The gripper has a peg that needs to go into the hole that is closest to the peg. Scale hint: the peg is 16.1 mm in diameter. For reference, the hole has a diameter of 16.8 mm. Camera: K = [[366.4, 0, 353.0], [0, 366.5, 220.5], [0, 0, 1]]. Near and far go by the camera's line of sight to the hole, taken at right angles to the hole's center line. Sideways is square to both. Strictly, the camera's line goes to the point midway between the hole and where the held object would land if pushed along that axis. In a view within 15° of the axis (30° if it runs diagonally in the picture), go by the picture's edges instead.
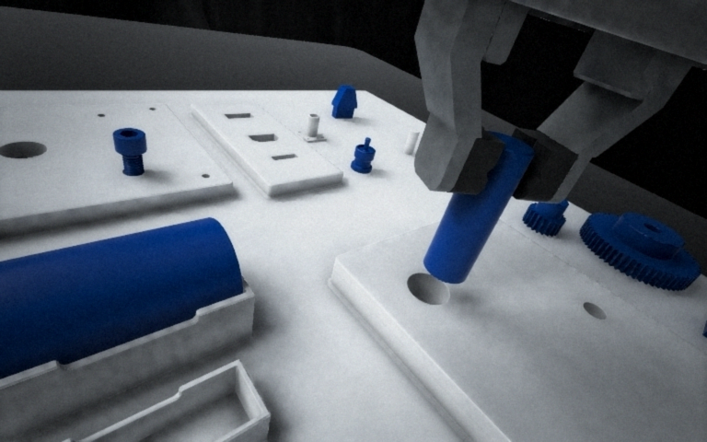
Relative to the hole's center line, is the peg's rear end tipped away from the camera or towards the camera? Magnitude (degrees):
2° away
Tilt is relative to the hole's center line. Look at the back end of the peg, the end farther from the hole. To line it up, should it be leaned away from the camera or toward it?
Toward it
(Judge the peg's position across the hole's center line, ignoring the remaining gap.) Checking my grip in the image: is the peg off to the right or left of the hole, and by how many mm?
Right, 2.3 mm
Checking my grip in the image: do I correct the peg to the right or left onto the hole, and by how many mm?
Left, 2.3 mm
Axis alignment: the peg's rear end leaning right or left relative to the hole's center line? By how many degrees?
1° right
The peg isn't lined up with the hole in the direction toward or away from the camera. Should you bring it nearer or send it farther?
Farther
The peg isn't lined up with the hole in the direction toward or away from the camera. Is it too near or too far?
Too near
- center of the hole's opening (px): (428, 288)
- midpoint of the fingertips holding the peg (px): (483, 191)
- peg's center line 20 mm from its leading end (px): (466, 223)
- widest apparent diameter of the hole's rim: 45 px
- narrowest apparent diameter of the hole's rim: 27 px
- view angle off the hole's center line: 51°
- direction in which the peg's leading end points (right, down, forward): [-0.24, 0.81, 0.53]
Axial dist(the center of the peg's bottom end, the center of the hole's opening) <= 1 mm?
no
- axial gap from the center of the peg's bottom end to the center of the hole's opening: 13.7 mm
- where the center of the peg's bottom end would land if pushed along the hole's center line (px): (431, 295)
